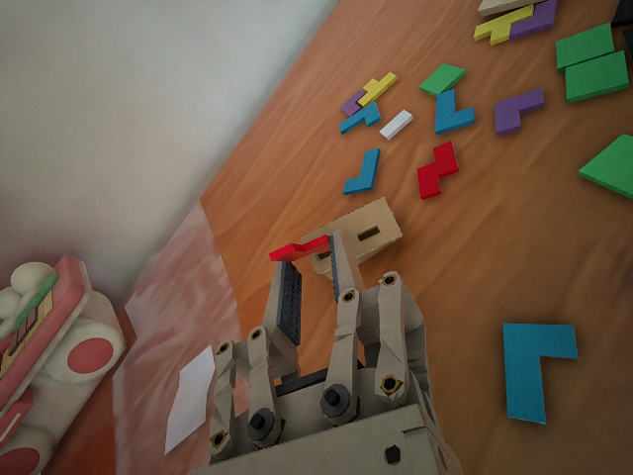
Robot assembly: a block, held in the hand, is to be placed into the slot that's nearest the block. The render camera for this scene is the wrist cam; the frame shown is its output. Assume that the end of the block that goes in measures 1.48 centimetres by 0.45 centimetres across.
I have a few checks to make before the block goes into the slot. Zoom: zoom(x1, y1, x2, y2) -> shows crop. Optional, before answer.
zoom(280, 190, 380, 290)
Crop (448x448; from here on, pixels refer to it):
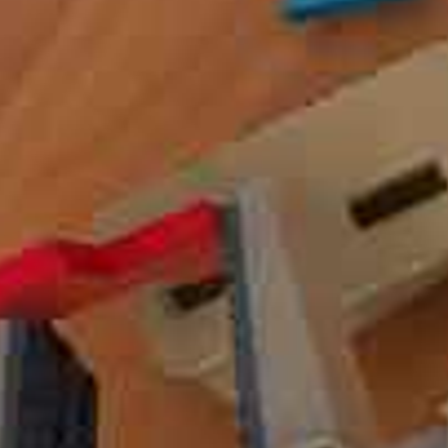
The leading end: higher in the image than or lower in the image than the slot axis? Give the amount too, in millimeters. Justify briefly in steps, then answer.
Leading end at (225, 252), slot at (206, 284)
Gap along the axis ≈ 19.3 mm
Pushed straight in, it lands at (244, 256)
Its miss has a component of 27.6 px up in the image
Scale that way ≈ 6.3 px/mm
Offset = 27.6 / 6.3 = 4.4 mm
Answer: 4.4 mm higher
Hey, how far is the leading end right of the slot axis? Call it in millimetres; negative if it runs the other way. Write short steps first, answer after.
Leading end at (225, 252), slot at (206, 284)
Gap along the axis ≈ 19.3 mm
Pushed straight in, it lands at (244, 256)
Its miss has a component of 38.1 px right
Scale that way ≈ 6.23 px/mm
Offset = 38.1 / 6.23 = 6.1 mm
Answer: +6.1
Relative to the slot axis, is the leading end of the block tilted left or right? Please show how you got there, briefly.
Leading end at (225, 252)
30 mm back along its center line: (157, 237)
If it were straight, that would be at (188, 243)
The difference has a component of 31.8 px left
At about 7.79 px/mm, that's 31.8 / 7.79 = 4.1 mm
Its tail end leans asin(4.1 / 30) = 8° that way, so its leading end points right
Answer: Right
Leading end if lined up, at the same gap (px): (184, 282)
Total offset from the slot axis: 7.5 mm
